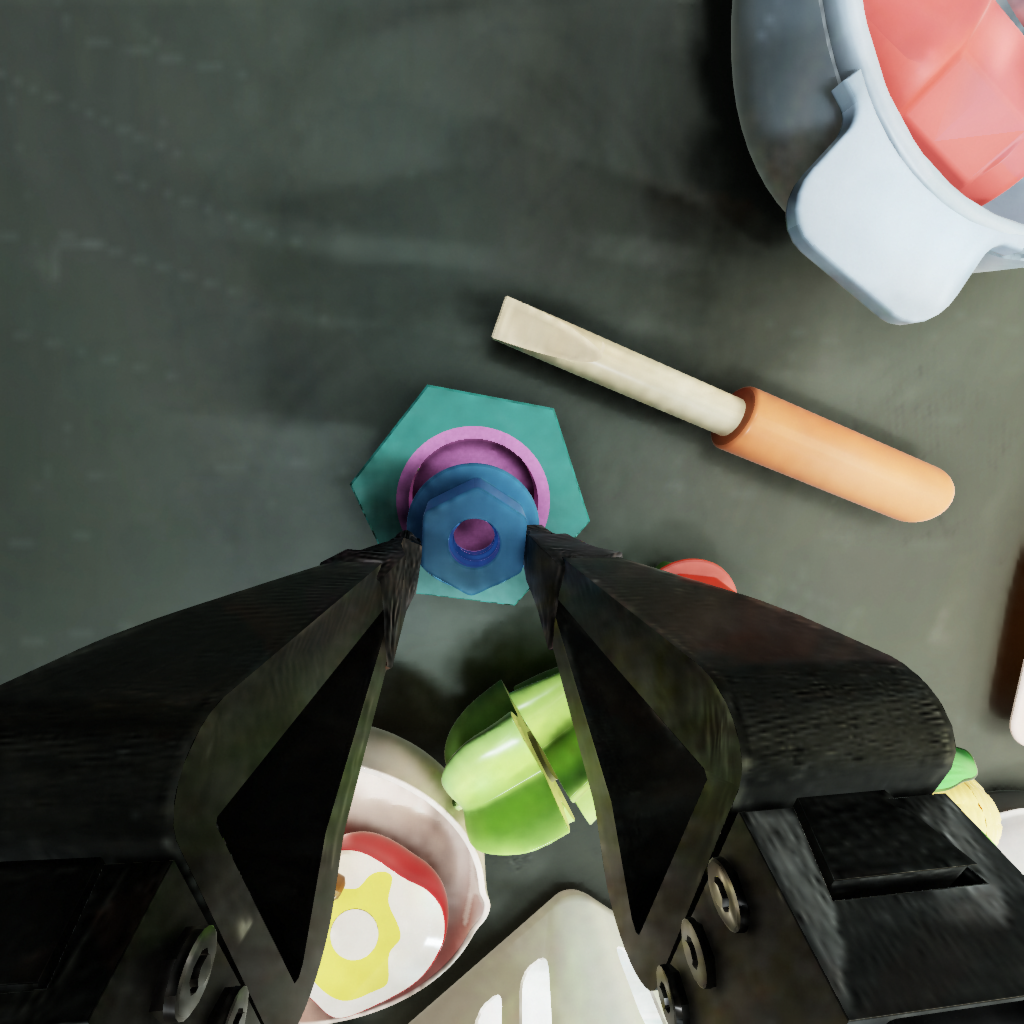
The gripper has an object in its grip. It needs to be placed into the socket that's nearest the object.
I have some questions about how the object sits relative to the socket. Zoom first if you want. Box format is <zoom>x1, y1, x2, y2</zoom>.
<zoom>330, 360, 600, 630</zoom>
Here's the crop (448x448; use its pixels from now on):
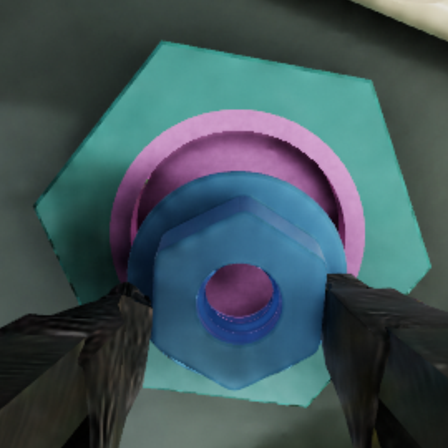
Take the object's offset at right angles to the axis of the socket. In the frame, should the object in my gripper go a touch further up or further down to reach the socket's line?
up
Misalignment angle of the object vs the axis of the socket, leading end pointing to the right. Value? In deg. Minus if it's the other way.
-0.1
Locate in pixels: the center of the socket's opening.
x=239, y=238
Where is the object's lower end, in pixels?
x=238, y=277
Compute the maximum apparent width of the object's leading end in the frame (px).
218 px
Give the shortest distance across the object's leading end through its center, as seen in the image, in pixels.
206 px
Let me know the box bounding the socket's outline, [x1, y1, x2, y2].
[130, 131, 344, 338]
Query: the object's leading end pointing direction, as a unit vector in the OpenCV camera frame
[-0.09, -0.27, 0.96]
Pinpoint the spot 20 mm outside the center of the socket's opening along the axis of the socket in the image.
x=240, y=272
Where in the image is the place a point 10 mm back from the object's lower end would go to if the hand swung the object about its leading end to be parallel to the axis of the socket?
x=239, y=296
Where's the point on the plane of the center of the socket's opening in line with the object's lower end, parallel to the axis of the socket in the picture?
x=238, y=265
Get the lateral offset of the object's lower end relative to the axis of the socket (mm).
4.6 mm
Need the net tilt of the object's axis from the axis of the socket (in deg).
1.0 deg
